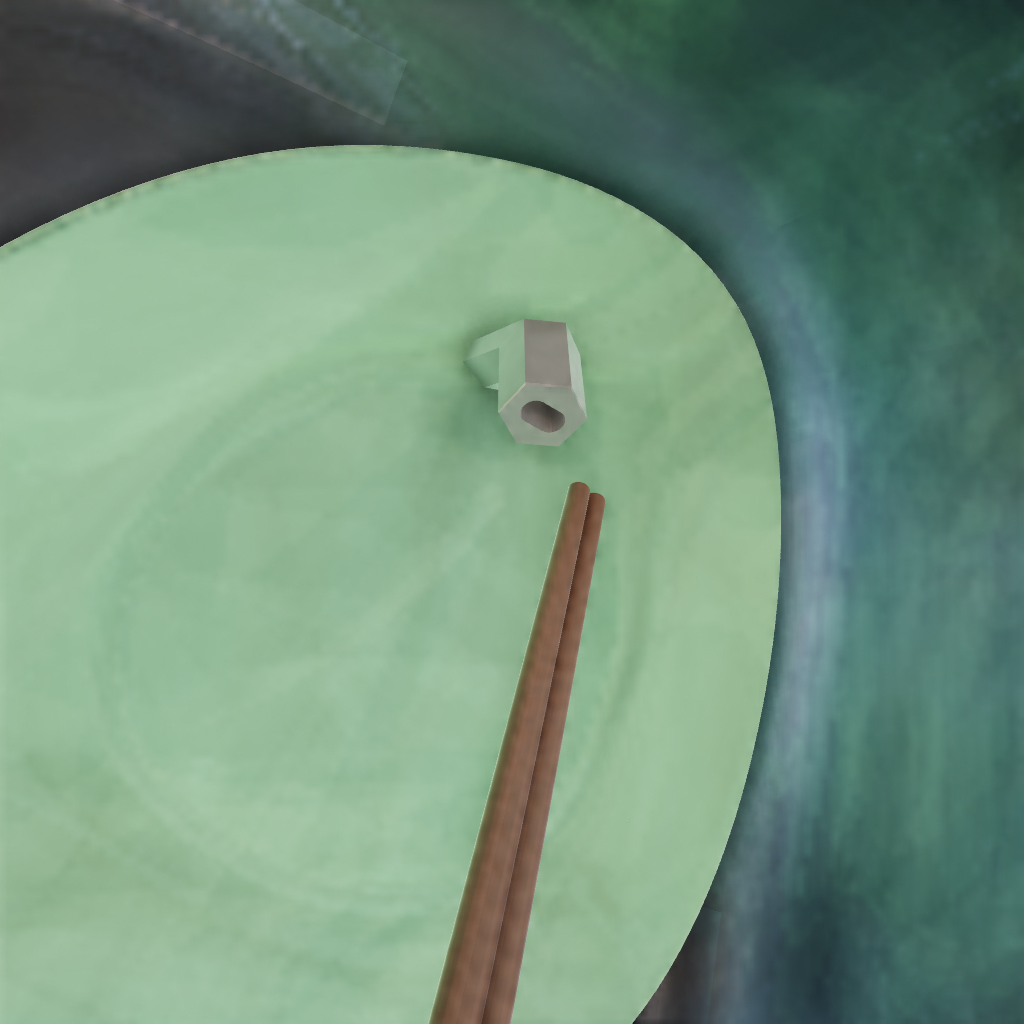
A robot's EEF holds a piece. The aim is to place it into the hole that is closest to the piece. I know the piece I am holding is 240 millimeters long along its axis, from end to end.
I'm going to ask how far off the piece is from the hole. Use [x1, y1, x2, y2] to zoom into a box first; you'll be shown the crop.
[410, 290, 720, 600]
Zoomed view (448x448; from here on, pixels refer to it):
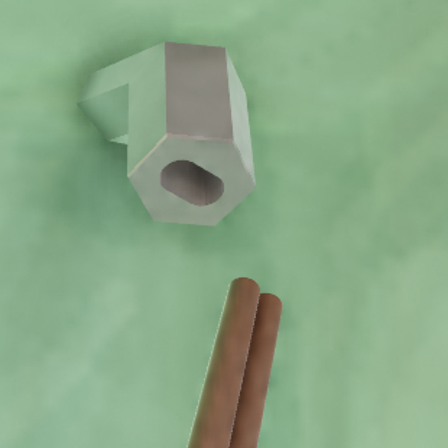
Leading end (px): (256, 293)
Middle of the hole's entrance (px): (191, 183)
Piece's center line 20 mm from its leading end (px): (227, 423)
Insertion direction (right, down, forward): [0.00, -0.75, 0.66]
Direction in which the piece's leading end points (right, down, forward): [0.23, -0.76, 0.60]
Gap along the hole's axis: 25 mm
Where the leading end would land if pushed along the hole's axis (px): (244, 167)
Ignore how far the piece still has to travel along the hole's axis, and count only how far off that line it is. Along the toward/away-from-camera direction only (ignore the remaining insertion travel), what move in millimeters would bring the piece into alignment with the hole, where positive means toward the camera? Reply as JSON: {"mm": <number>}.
{"mm": -2}
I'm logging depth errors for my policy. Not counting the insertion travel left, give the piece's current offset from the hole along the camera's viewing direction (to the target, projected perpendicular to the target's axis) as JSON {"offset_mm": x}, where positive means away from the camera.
{"offset_mm": -2}
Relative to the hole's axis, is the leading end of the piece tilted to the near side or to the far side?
Near side
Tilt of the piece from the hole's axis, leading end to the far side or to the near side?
Near side
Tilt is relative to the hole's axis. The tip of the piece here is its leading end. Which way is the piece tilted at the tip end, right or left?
Right
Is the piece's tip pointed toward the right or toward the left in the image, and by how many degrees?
Toward the right, 14°
